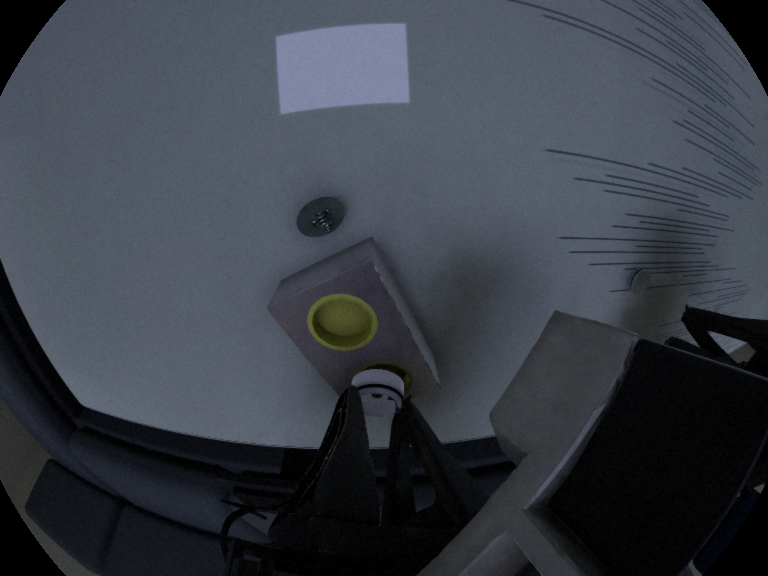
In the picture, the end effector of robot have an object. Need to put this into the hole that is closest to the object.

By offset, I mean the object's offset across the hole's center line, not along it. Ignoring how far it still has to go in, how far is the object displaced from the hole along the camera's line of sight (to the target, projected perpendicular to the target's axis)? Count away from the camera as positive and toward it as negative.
-4.0 mm
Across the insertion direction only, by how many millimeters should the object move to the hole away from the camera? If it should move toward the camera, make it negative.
+4.0 mm
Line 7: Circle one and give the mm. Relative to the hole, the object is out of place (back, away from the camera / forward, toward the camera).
Forward, toward the camera, 4.0 mm
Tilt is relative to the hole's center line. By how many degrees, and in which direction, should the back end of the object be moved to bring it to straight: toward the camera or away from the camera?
7°, toward the camera
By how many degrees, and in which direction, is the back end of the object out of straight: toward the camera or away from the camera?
7°, away from the camera
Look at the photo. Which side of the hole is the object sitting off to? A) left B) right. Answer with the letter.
A
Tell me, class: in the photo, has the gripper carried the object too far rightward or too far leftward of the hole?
It has carried it too far leftward.
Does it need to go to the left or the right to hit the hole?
right
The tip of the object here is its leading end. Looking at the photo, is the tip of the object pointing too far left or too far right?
It's pointing too far right.
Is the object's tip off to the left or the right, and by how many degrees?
The right, 4°
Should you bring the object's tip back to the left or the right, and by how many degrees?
The left, 4°
